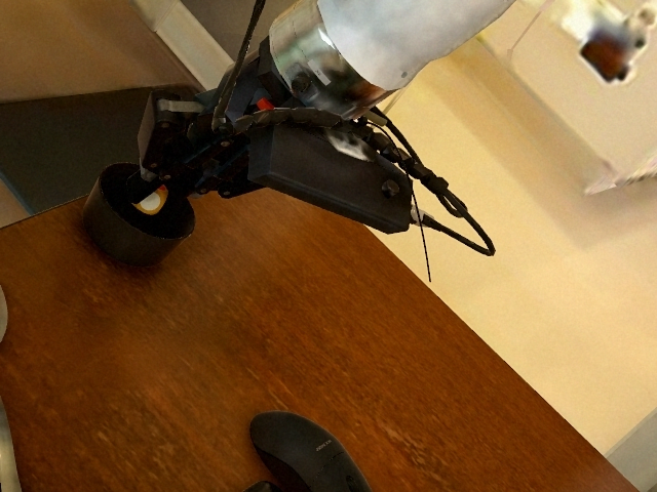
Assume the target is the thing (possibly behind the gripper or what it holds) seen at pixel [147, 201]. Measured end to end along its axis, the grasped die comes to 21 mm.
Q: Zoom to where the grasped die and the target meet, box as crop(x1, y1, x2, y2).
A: crop(30, 130, 240, 340)
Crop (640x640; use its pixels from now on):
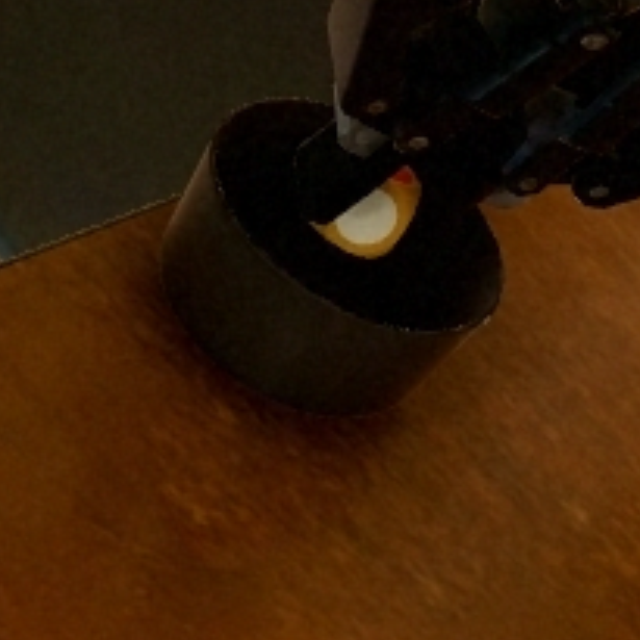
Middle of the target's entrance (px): [357, 216]
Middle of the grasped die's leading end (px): [340, 233]
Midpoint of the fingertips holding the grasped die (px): [349, 206]
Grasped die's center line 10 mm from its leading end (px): [361, 201]
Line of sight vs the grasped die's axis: 71°
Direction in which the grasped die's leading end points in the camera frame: [-0.56, 0.78, 0.27]
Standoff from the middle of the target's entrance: 2.4 mm
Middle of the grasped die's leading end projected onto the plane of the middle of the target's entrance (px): [335, 240]
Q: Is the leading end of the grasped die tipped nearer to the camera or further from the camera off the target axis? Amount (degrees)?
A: 14° nearer
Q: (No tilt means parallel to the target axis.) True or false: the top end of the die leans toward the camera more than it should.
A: False
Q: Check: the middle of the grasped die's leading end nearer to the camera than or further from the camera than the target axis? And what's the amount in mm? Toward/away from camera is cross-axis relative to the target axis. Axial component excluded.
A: 15.0 mm nearer
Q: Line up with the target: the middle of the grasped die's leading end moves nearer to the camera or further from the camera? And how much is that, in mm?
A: 15.0 mm further
